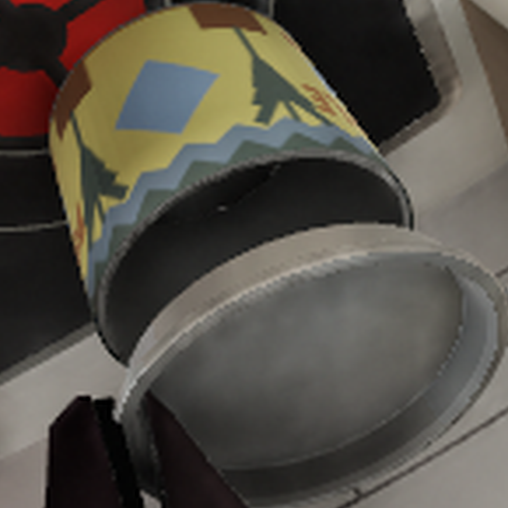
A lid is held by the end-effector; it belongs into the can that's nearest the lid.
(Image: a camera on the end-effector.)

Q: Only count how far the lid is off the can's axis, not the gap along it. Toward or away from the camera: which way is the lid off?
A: Toward the camera
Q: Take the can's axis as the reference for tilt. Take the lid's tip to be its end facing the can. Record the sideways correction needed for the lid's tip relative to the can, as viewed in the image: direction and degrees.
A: Left, 2°
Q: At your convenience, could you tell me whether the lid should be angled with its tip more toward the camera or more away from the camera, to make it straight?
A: Toward
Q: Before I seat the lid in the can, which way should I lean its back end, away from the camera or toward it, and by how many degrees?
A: Away from the camera, by 5 degrees.
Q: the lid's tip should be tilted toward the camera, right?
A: yes
